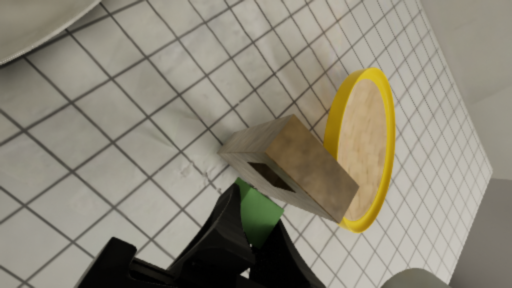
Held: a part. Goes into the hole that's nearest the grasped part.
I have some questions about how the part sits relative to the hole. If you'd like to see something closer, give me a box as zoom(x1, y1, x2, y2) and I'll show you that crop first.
zoom(200, 120, 310, 230)
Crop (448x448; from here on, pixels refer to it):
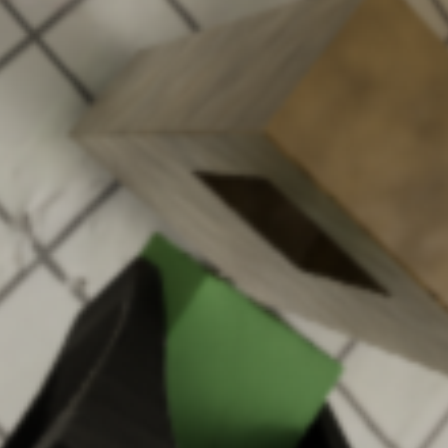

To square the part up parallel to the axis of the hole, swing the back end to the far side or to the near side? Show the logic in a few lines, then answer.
If it were straight, the part would be seen about 82° from end-on
It's seen about 91° from end-on
Its back end leans 91 - 82 = 9° to the far side, so its leading end points to the near side
Answer: near side

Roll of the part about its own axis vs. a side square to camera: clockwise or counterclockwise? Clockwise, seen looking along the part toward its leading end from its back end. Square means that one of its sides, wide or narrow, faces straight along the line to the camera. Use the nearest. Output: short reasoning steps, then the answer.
Across its leading end, its midline runs from x=178, y=248 to x=305, y=336
Square to the camera, that would run from x=174, y=244 to x=315, y=345
So it's rolled about 27° clockwise
Answer: clockwise

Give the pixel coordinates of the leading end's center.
x=243, y=293

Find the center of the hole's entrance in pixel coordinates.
x=284, y=230

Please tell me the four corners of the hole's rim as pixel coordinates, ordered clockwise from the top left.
x=188, y=170, x=266, y=177, x=395, y=298, x=298, y=270

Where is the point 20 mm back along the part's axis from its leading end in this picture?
x=184, y=382

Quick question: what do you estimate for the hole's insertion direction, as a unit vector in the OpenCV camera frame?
[0.59, -0.75, 0.31]

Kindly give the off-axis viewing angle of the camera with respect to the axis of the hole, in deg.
77 degrees

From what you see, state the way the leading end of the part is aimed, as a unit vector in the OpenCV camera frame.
[0.57, -0.81, 0.16]

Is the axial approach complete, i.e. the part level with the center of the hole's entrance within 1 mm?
no

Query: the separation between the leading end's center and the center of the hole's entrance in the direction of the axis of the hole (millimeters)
14.0 mm

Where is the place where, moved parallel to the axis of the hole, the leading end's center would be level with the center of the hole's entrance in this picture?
x=284, y=236
